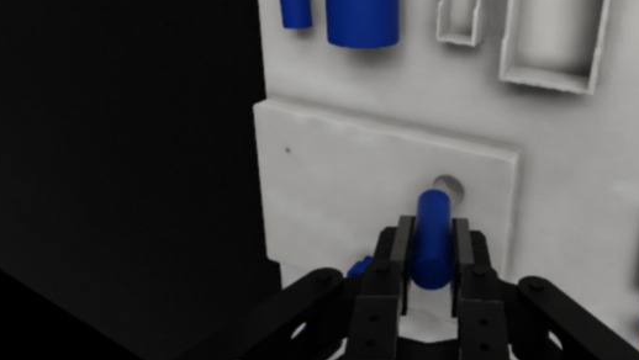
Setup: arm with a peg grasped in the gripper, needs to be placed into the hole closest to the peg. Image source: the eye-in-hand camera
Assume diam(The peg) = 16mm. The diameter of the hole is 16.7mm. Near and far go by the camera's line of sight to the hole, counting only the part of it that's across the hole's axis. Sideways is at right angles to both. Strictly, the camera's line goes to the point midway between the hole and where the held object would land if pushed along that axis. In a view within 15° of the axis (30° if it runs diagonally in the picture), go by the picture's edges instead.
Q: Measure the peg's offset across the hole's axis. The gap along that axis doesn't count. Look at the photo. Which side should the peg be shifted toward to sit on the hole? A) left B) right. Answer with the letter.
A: B
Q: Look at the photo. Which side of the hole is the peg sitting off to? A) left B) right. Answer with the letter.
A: A
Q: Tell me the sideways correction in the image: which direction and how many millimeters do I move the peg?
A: Right, 1.6 mm
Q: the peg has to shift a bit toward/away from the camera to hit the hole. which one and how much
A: toward, 5.2 mm
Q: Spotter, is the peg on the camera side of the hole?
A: No
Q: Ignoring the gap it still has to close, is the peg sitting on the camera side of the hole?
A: No
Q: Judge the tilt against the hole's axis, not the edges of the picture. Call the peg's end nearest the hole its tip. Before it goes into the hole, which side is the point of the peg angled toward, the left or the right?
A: It's angled toward the left.
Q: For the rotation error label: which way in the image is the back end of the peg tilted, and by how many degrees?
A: Right, 20°
